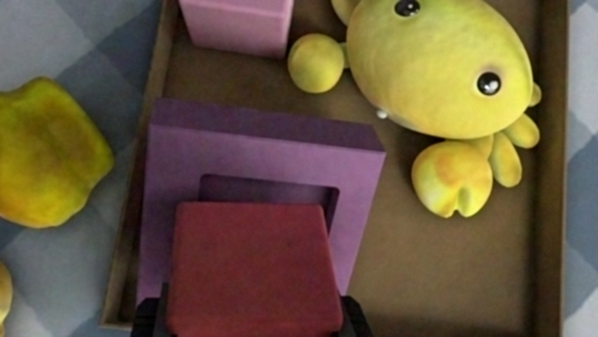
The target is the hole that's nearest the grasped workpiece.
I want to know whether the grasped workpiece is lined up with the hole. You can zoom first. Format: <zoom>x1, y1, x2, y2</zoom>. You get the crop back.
<zoom>130, 57, 410, 337</zoom>
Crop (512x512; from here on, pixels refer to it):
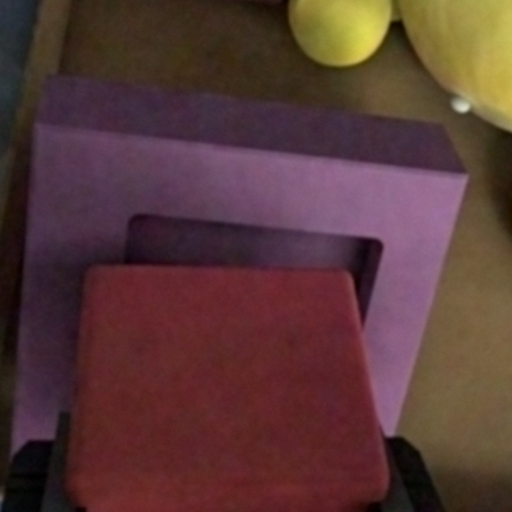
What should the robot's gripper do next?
Swing the grasped workpiece's rear end 8° closer to the camera, pivoting on its leading end. Roll it 5° clockwise, as seen from its rear end. Move the grasped workpiece 6 mm right and 1 mm closer to the camera. Then slide it straight in.
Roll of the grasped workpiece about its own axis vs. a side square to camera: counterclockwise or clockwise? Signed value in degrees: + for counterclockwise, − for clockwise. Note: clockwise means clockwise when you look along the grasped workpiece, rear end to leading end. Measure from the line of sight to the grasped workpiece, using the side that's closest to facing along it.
-5
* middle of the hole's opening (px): (240, 332)
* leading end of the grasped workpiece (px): (213, 356)
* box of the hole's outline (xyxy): [103, 211, 386, 436]
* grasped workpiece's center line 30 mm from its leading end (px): (218, 477)
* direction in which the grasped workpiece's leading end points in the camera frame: [-0.10, -0.61, 0.78]
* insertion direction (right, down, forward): [-0.11, -0.49, 0.86]
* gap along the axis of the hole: 6 mm
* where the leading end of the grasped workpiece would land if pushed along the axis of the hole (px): (212, 338)
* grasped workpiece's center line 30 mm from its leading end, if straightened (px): (218, 459)
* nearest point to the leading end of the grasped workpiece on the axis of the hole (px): (241, 350)
